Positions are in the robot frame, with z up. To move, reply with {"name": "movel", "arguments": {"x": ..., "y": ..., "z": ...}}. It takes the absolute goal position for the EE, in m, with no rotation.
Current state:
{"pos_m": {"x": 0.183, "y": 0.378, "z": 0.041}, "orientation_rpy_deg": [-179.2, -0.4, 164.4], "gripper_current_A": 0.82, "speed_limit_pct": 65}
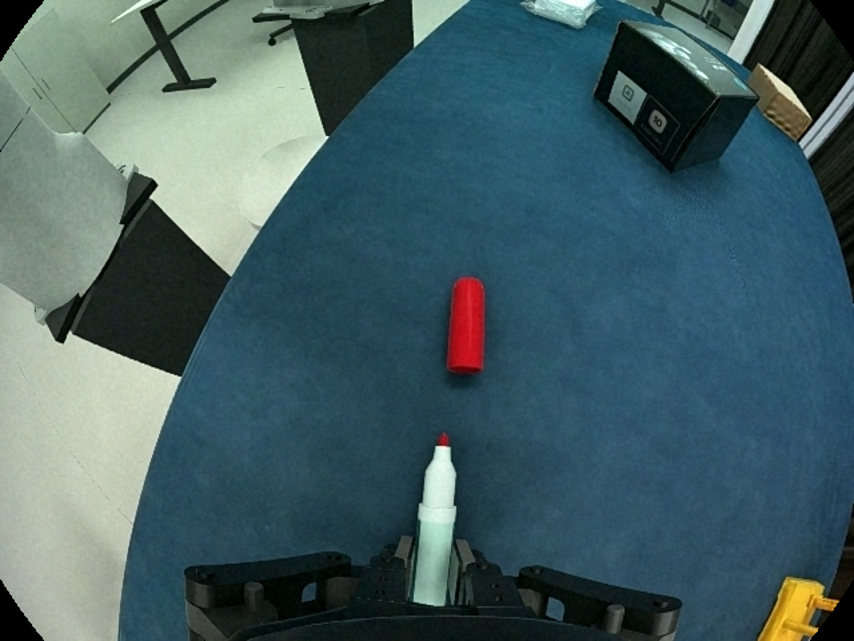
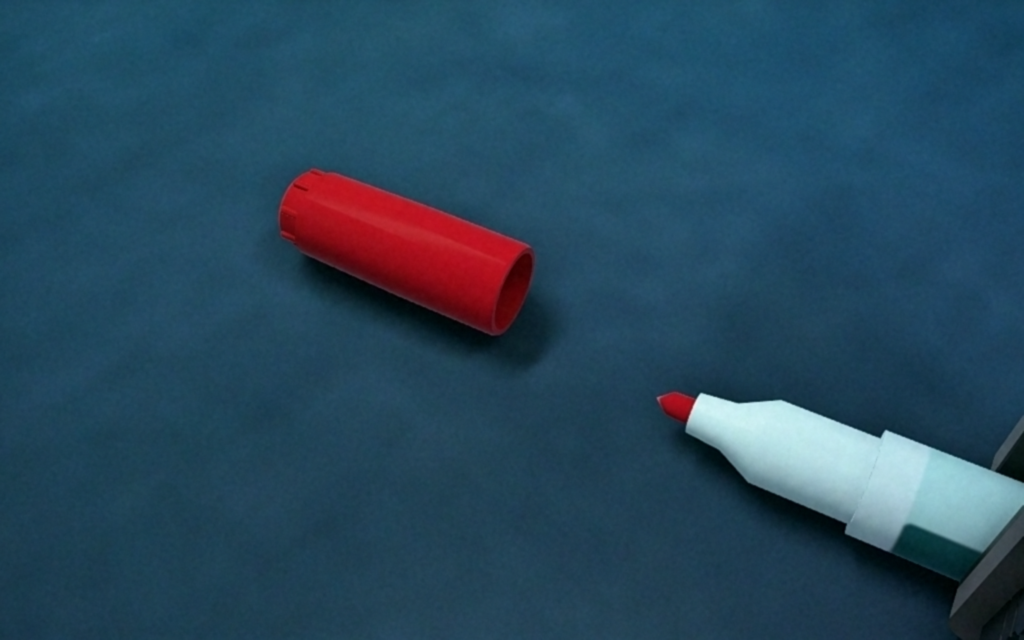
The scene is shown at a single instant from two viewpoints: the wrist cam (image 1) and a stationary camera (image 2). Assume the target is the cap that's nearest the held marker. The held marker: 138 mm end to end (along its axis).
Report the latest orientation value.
[-179.2, -0.4, 164.4]
